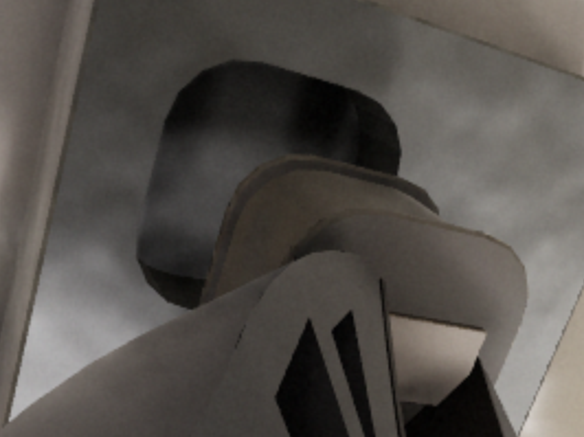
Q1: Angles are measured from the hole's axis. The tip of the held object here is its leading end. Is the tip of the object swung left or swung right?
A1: It's swung right.
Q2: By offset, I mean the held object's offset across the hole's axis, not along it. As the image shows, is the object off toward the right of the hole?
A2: Yes
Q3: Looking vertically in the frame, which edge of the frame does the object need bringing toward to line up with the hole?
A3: The top edge
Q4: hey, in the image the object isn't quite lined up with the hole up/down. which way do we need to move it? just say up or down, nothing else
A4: up
